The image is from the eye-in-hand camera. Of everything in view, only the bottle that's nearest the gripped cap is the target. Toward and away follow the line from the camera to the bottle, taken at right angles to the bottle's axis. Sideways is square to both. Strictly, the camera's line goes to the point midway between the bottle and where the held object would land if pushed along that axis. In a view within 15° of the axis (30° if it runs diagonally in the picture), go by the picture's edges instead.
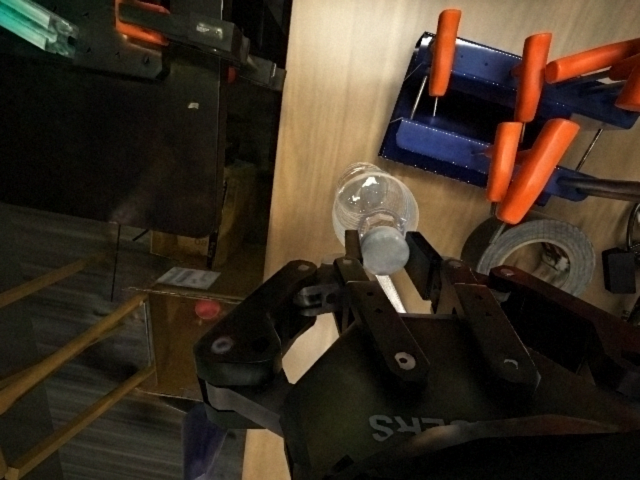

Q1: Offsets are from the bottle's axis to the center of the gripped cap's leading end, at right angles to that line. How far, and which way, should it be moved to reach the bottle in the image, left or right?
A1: 3.1 mm right
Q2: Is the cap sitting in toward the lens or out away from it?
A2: out
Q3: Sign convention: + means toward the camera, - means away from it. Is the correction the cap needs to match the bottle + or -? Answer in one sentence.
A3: The correction is +.
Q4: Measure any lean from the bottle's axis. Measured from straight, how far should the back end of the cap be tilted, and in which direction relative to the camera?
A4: 11°, toward the camera
